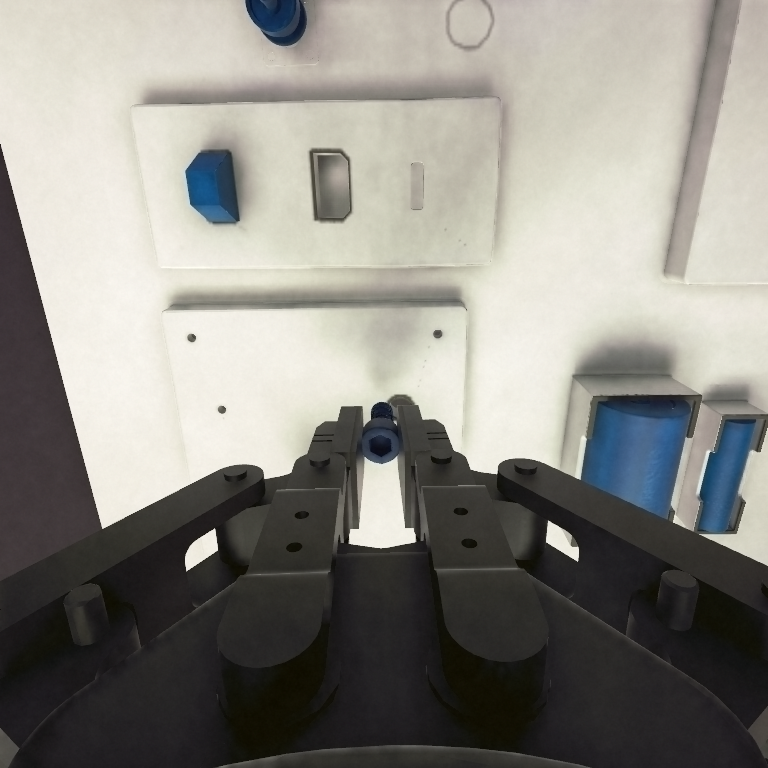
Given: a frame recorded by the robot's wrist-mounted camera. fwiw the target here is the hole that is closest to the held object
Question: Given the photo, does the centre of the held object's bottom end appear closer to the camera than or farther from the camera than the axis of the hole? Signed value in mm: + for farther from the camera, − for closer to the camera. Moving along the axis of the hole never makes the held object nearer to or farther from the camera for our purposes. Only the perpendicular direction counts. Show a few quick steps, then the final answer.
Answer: Leading end at (381, 411), hole at (401, 408)
Gap along the axis ≈ 11.4 mm
Pushed straight in, it lands at (382, 399)
Its miss has a component of 9.2 px closer to the camera
Scale that way ≈ 2.39 px/mm
Offset = 9.2 / 2.39 = 3.8 mm
Answer: -3.8
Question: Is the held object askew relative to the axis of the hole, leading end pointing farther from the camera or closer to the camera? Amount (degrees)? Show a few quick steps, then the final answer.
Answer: If it were straight, the held object would be seen about 24° from end-on
It's seen about 22° from end-on
Its rear end leans 24 - 22 = 2° closer to the camera, so its leading end points farther from the camera
Answer: Farther, 2 degrees
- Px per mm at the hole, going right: 2.6
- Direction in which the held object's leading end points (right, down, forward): [0.01, -0.32, 0.95]
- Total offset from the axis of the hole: 8.1 mm
